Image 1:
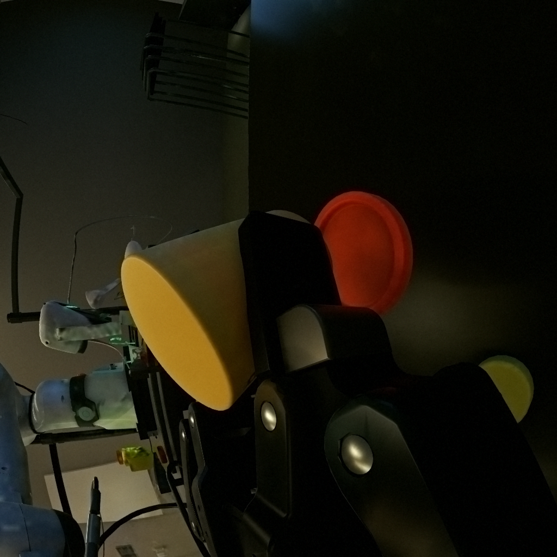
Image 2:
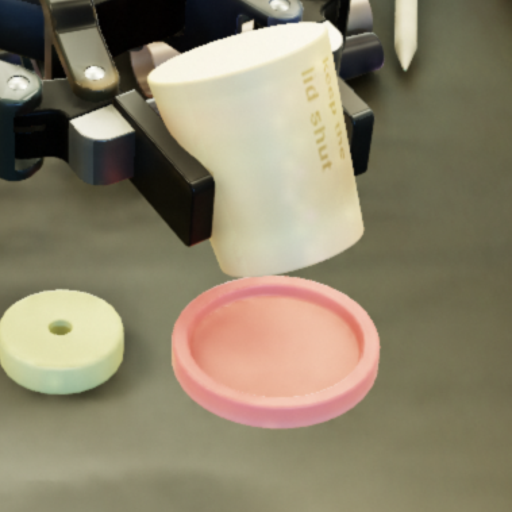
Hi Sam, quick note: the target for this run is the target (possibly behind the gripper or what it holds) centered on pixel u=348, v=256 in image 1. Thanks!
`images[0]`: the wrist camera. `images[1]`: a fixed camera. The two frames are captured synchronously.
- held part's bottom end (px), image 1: x=287, y=260
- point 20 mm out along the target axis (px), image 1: x=310, y=256
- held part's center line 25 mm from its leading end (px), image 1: x=239, y=291
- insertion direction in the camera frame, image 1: [0.85, -0.05, 0.53]
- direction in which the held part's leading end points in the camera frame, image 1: [0.60, -0.42, 0.68]
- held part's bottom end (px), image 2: x=292, y=249
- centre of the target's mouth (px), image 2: x=275, y=338
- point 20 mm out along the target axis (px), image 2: x=278, y=278
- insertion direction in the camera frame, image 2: [-0.03, 0.76, 0.65]
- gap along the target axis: 28 mm
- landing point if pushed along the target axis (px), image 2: x=288, y=335
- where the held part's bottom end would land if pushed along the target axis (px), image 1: x=342, y=259

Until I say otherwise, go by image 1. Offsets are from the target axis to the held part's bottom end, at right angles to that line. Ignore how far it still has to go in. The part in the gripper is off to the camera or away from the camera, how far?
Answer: Away from the camera, 3 mm.

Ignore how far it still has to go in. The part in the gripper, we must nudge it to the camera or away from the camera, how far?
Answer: To the camera, 3 mm.

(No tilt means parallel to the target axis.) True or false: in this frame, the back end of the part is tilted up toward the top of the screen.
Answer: False

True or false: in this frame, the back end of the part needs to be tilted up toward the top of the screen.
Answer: True

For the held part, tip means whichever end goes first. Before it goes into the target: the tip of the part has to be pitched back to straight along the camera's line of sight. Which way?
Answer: Toward the lens

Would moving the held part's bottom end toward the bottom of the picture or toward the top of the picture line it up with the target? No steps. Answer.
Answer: up

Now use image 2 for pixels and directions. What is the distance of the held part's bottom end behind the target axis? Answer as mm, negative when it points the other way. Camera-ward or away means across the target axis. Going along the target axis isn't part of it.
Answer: +2

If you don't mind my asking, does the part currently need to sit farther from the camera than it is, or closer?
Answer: closer

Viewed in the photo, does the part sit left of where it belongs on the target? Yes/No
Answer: No
